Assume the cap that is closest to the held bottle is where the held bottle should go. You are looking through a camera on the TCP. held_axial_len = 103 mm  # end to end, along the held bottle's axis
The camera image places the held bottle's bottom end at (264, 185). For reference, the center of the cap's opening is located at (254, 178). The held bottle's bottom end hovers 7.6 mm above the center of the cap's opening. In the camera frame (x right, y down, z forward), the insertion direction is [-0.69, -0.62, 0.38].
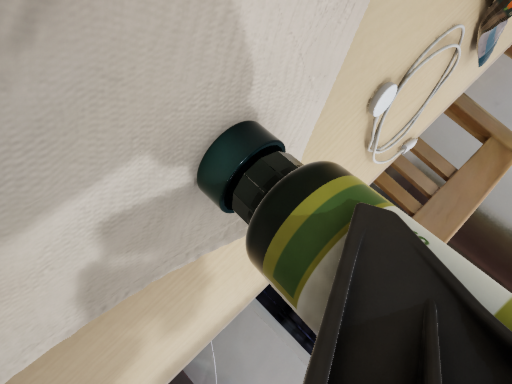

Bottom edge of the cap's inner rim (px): (227, 209)
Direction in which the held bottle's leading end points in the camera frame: [-0.62, -0.57, 0.54]
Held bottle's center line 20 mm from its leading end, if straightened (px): (299, 217)
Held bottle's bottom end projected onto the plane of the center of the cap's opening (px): (251, 174)
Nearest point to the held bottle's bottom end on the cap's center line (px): (266, 189)
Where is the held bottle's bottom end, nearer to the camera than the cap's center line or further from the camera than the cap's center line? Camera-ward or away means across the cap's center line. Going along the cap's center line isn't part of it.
Nearer
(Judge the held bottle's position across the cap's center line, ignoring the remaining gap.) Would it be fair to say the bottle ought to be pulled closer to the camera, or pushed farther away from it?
pushed
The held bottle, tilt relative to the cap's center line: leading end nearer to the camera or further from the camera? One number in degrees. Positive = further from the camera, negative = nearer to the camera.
10
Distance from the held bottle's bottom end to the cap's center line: 4.7 mm
